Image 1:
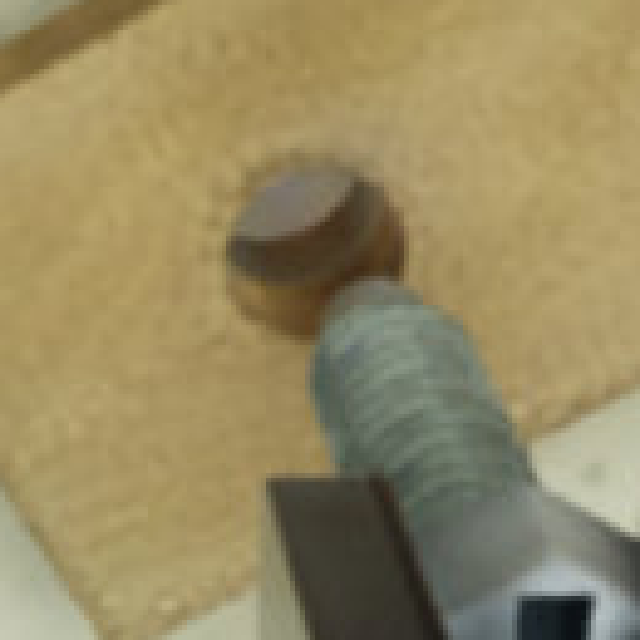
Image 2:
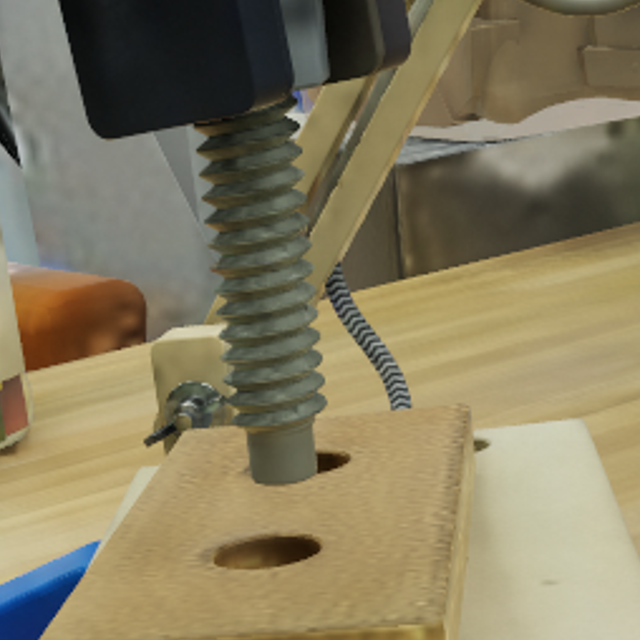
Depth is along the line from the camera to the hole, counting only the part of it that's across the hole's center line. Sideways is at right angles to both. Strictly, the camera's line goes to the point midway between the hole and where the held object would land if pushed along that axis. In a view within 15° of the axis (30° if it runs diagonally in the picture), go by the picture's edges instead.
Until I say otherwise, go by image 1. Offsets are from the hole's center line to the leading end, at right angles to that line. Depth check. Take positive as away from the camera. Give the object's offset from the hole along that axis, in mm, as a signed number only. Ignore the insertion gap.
+2.6

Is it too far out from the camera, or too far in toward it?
Too far out from the camera, 2.6 mm.

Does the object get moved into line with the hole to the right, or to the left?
left

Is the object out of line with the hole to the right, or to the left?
right
